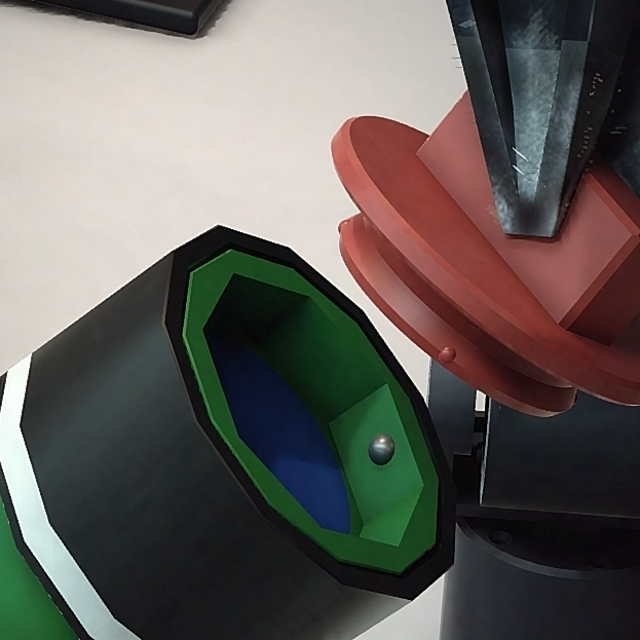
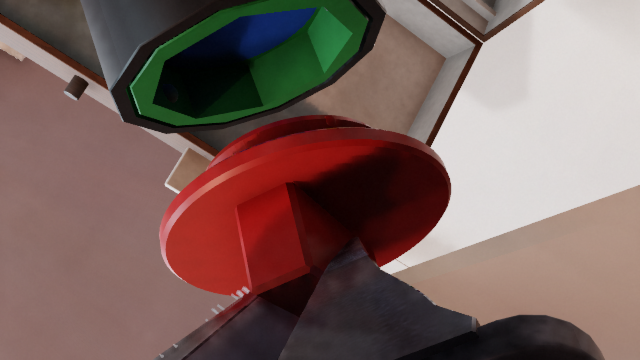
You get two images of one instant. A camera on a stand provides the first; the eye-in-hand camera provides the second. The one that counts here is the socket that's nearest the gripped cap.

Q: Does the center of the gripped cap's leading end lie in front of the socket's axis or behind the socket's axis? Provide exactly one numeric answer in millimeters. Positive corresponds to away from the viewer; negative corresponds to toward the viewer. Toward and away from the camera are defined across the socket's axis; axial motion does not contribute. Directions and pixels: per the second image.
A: 0.5

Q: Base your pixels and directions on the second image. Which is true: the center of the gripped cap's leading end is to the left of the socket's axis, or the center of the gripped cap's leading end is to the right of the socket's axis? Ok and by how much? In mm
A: Right, 0.5 mm

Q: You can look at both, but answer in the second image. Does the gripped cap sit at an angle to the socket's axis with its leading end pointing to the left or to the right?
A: Right

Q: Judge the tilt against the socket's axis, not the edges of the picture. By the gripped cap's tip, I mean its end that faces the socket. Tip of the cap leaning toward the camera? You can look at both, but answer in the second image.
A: No

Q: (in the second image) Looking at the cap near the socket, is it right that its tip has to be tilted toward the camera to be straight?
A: Yes

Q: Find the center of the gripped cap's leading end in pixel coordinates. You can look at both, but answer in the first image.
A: [450, 322]

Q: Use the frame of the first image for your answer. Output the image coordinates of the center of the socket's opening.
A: [315, 409]

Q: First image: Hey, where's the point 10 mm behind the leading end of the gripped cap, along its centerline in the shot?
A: [494, 269]

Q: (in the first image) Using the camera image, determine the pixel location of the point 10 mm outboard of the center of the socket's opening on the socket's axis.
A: [366, 374]

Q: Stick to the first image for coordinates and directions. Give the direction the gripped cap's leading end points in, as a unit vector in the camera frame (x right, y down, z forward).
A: [-0.59, 0.75, 0.29]

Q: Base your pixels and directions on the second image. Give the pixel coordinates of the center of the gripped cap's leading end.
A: [296, 175]

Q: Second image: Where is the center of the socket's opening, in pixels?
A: [253, 68]

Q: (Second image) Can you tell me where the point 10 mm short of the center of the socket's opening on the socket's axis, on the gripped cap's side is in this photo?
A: [269, 109]

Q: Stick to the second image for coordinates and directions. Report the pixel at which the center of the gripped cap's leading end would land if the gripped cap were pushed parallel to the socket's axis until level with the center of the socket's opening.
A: [256, 68]

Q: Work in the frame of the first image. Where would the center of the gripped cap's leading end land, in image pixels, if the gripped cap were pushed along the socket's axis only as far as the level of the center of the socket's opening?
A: [318, 413]

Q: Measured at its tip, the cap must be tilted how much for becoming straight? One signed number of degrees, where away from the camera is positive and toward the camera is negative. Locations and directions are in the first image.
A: +10°

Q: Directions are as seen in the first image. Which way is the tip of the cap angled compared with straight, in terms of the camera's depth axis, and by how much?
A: Toward the camera, 10°

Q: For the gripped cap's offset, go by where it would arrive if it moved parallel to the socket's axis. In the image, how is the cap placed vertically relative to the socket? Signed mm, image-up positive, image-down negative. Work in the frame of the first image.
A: -0.7 mm
